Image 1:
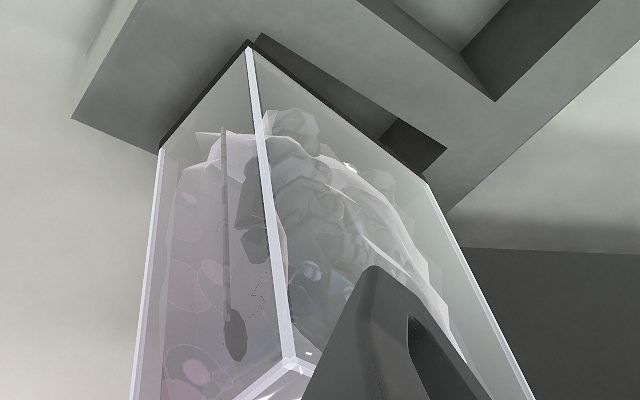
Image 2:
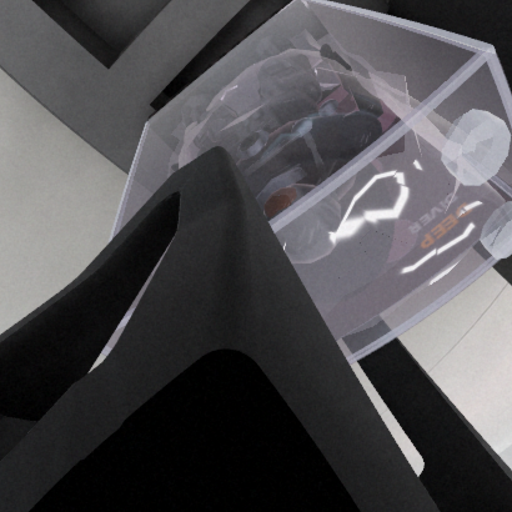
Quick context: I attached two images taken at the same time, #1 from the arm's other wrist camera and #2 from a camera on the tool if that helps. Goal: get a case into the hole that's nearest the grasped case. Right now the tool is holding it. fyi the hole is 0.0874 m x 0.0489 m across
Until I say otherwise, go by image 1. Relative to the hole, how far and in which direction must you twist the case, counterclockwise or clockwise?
Twist it 5.6° counterclockwise.
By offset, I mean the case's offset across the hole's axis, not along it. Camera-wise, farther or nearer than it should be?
Nearer
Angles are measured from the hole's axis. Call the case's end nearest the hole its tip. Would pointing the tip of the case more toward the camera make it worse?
No
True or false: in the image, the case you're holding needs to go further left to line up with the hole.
False
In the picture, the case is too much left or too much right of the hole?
Too much left
